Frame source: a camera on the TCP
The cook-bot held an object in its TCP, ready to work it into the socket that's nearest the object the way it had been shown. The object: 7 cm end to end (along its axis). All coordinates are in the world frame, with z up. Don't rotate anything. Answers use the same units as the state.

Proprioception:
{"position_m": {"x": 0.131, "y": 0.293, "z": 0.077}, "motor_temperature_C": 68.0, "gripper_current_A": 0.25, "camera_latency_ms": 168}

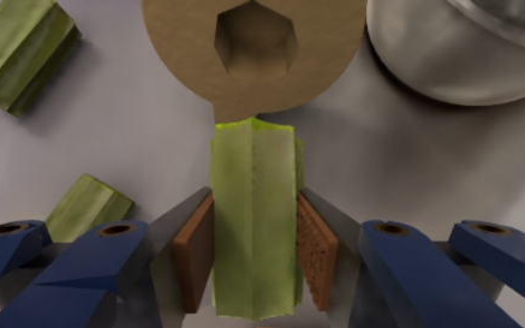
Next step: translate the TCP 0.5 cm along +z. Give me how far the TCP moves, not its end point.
{"x": 0.000, "y": 0.000, "z": 0.005}
